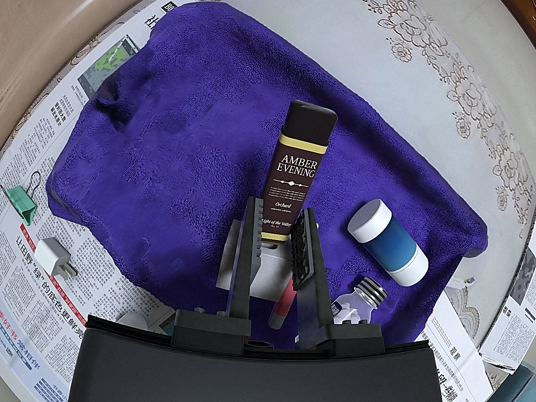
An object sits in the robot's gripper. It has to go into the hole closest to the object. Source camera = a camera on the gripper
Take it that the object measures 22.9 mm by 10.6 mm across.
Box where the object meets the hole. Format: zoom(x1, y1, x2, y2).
zoom(160, 80, 370, 290)
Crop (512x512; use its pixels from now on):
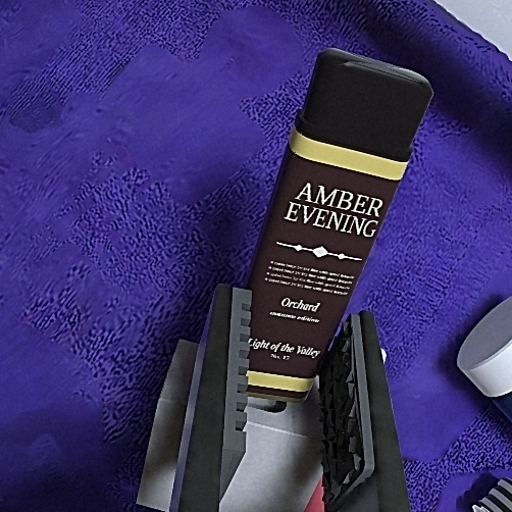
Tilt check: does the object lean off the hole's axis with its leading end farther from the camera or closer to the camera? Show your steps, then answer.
If it were straight, the object would be seen about 53° from end-on
It's seen about 48° from end-on
Its back end leans 53 - 48 = 5° closer to the camera, so its leading end points farther from the camera
Final answer: Farther
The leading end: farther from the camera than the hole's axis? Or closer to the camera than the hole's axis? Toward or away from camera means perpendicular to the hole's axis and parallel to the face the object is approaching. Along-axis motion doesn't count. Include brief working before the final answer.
Leading end at [261, 385], hole at [240, 388]
Gap along the axis ≈ 2.1 mm
Pushed straight in, it lands at [259, 391]
Its miss has a component of 3.8 px farther from the camera
Scale that way ≈ 2.49 px/mm
Offset = 3.8 / 2.49 = 1.5 mm
Final answer: Farther
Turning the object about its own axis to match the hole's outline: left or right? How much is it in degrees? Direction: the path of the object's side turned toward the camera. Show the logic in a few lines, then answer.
Across its leading end, its midline runs from [216, 378] to [305, 391]
Matched to the hole, that would run from [216, 372] to [305, 396]
So it's rolled about 10° right
Final answer: 10° left
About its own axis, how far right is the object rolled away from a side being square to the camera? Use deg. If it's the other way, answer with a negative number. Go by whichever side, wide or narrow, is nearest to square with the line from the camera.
18
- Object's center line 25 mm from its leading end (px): [290, 307]
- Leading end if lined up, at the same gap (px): [242, 382]
